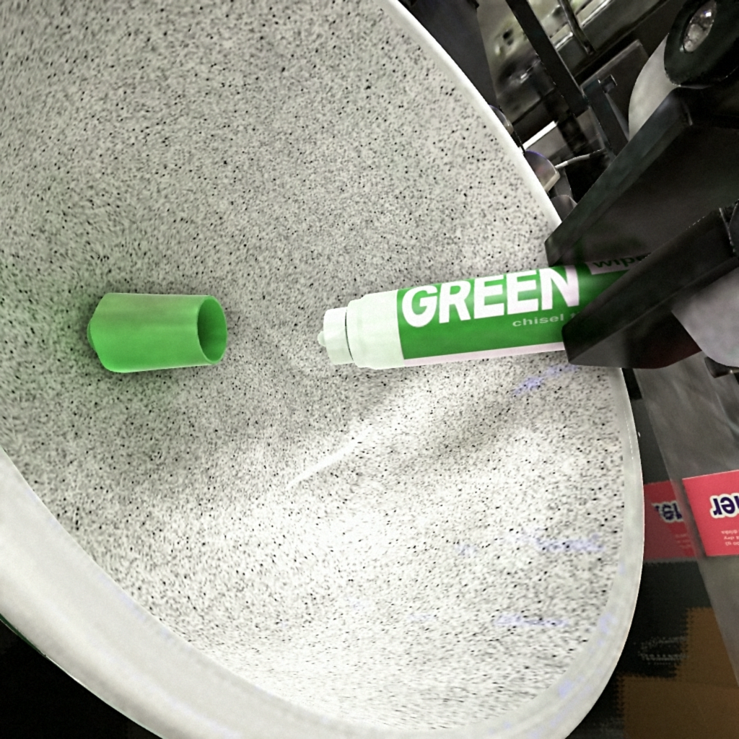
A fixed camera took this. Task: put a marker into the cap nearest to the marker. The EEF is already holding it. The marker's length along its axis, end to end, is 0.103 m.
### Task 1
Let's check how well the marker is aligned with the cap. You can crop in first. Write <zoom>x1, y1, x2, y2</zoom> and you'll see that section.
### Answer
<zoom>100, 110, 550, 560</zoom>
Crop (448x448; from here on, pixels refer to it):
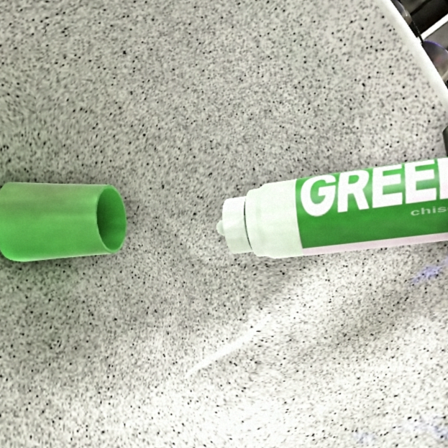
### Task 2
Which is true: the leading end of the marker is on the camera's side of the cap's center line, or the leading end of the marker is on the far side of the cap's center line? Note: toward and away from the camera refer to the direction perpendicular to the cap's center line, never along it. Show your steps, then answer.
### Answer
Leading end at x=216, y=228, cap at x=112, y=219
Gap along the axis ≈ 22.7 mm
Pushed straight in, it lands at x=127, y=231
Its miss has a component of 14.6 px away from the camera
Scale that way ≈ 1.84 px/mm
Offset = 14.6 / 1.84 = 7.9 mm
Answer: far side
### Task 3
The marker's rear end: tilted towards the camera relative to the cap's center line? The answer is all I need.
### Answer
yes
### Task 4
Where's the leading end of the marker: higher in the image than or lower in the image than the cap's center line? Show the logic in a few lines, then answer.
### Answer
Leading end at x=216, y=228, cap at x=112, y=219
Gap along the axis ≈ 22.7 mm
Pushed straight in, it lands at x=127, y=231
Its miss has a component of 12.7 px down in the image
Scale that way ≈ 4.18 px/mm
Offset = 12.7 / 4.18 = 3.0 mm
Answer: lower
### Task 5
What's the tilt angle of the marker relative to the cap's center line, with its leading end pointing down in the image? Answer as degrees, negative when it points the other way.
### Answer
+5
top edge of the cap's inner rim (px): x=110, y=187
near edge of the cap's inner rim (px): x=96, y=219
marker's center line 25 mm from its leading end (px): x=319, y=215
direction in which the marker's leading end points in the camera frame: [-0.97, 0.11, 0.21]
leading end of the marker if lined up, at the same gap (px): x=208, y=215
